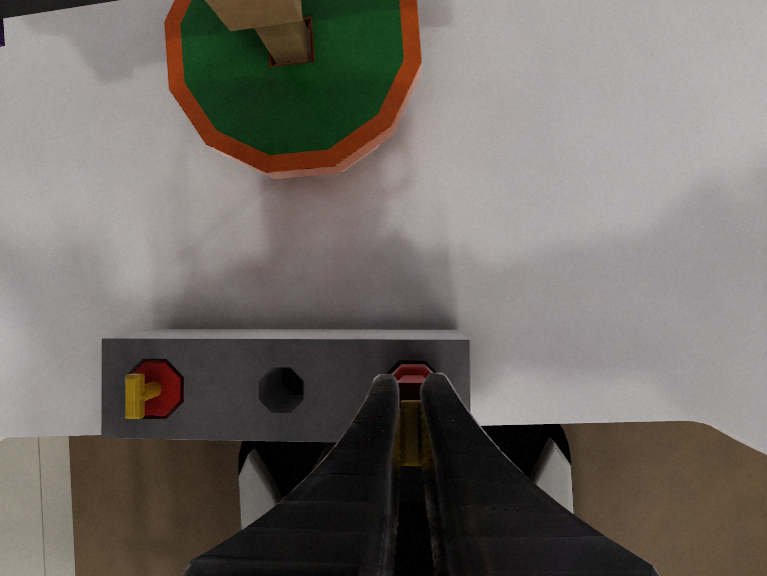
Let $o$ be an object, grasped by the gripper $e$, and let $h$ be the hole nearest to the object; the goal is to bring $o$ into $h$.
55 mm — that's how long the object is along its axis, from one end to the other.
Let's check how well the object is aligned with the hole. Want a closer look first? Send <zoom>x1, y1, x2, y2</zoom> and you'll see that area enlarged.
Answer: <zoom>340, 350, 470, 480</zoom>
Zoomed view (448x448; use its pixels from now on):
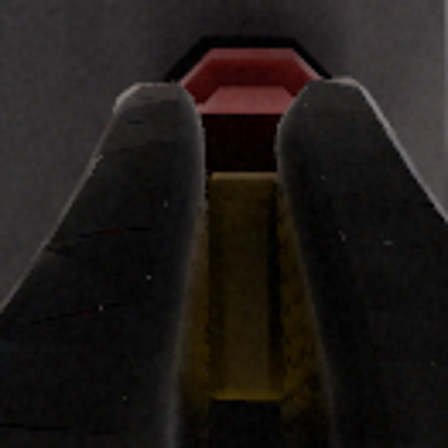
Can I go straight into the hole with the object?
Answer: Yes. It's lined up and straight, so push it straight in.
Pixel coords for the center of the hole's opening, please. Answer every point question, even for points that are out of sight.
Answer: x=247, y=143
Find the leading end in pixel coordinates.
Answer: x=253, y=144
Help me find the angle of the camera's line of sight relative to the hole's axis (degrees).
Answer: 11.6°
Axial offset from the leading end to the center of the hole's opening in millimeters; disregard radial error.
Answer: Unclear from nearly end-on: probably 0 to 16 mm. A side view would help.
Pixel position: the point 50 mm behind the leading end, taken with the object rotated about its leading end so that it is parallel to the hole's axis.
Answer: x=252, y=296
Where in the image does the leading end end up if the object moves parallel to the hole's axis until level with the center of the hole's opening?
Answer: x=253, y=137
